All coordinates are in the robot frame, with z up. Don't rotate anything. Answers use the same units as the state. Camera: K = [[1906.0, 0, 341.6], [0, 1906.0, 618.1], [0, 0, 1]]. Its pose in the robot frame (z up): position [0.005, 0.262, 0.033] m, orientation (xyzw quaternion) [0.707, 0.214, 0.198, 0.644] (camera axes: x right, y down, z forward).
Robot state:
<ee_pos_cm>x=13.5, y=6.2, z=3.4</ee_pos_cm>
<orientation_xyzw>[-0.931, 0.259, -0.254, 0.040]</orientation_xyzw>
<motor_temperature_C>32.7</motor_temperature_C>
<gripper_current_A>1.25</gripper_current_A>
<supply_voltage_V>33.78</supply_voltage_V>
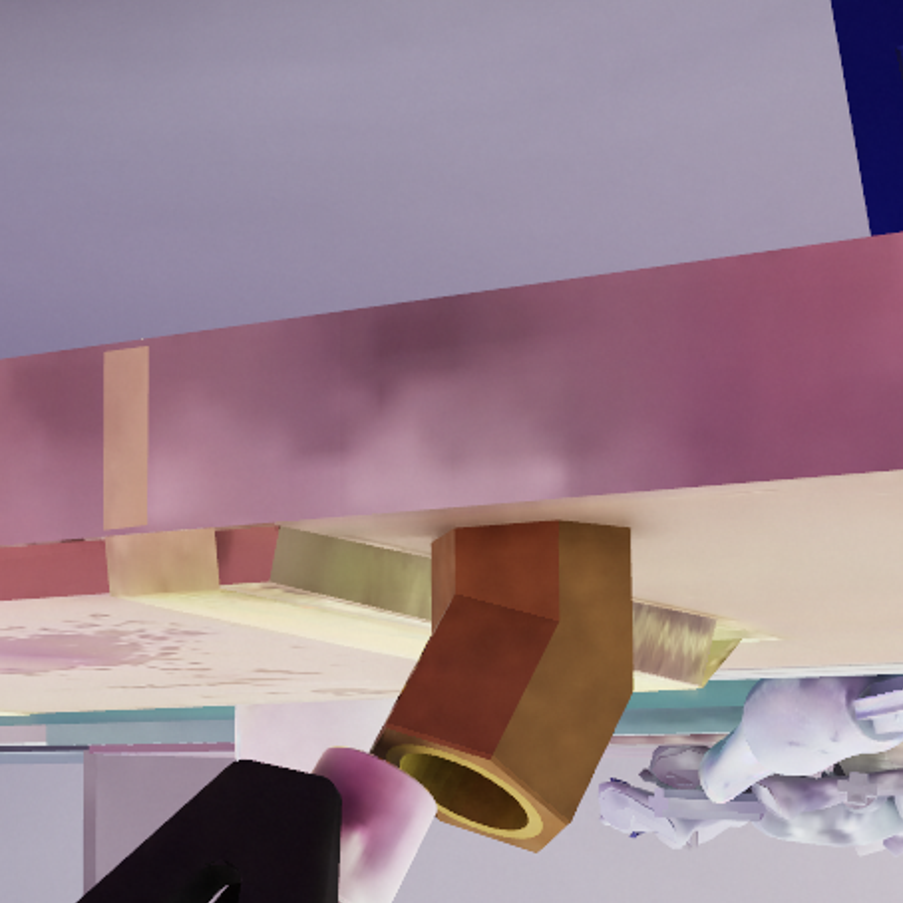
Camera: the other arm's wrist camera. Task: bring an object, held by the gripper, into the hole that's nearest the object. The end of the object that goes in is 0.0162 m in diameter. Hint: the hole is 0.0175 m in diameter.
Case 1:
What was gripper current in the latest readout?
1.25 A
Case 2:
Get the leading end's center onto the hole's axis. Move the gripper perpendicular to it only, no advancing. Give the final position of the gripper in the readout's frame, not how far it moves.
x=14.2, y=6.8, z=3.8
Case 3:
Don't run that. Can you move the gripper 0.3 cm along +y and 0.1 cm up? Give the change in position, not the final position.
x=0.0, y=0.3, z=0.1
